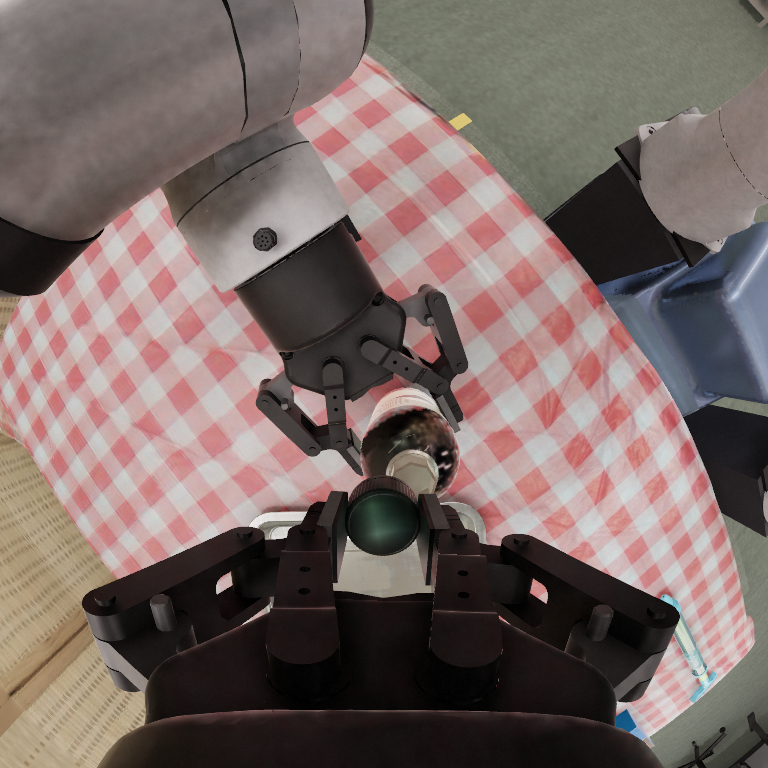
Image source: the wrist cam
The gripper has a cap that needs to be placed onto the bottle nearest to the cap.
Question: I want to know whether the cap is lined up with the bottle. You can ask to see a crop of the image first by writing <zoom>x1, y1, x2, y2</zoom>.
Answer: <zoom>290, 370, 460, 540</zoom>
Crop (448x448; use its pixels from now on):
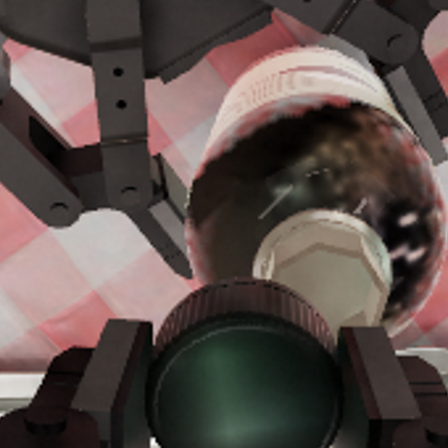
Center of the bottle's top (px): (325, 302)
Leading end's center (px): (245, 363)
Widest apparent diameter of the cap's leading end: 185 px
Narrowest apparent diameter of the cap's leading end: 166 px
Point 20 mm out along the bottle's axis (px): (330, 342)
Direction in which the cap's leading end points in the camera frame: [0.00, -0.08, 1.00]
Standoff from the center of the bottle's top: 33 mm
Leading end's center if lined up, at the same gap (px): (333, 372)
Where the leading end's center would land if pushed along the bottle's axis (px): (250, 294)
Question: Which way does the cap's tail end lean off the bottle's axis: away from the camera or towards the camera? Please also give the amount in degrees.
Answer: 0 deg
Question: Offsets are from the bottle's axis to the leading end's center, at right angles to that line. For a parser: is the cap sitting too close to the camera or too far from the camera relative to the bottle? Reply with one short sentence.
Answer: It is too close to the camera.
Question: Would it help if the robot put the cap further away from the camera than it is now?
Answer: Yes
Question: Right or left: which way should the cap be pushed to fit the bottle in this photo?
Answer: It should be pushed to the right.
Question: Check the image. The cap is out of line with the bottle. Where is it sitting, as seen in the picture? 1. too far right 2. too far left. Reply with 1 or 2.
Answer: 2
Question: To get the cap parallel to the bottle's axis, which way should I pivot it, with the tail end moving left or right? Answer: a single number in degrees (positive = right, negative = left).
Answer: -2
